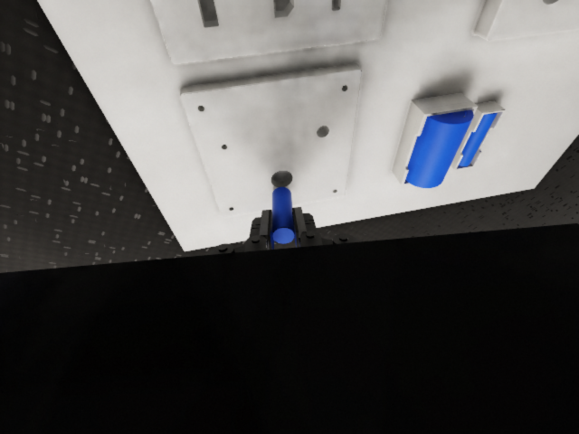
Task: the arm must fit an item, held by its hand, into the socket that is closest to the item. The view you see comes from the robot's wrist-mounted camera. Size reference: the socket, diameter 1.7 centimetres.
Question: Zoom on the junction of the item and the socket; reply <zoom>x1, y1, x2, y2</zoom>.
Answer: <zoom>210, 150, 330, 270</zoom>
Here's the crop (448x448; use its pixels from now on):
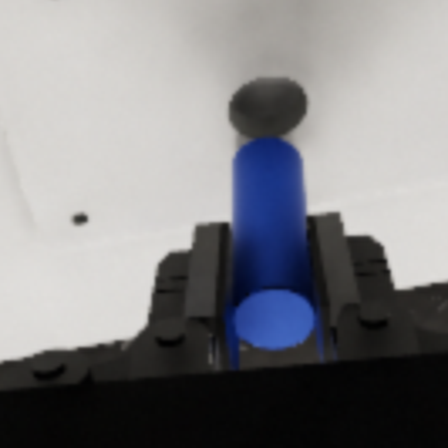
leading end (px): (267, 166)
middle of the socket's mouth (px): (268, 109)
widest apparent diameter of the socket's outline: 81 px
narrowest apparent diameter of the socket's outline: 60 px
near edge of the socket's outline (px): (261, 78)
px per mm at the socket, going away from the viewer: 3.5
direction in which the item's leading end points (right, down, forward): [-0.05, -0.63, 0.77]
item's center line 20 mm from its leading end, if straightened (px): (283, 233)
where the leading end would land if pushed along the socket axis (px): (263, 148)

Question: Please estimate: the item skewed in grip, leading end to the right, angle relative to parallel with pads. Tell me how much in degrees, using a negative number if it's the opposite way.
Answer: +0.8

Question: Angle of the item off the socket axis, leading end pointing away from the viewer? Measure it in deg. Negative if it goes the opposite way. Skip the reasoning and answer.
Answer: +10.6

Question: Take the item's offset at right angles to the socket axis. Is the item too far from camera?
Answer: Yes

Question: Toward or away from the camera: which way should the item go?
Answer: Toward the camera

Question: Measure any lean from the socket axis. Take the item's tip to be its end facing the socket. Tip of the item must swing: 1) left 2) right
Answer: 1

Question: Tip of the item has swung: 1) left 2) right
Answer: 2
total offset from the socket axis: 11 mm
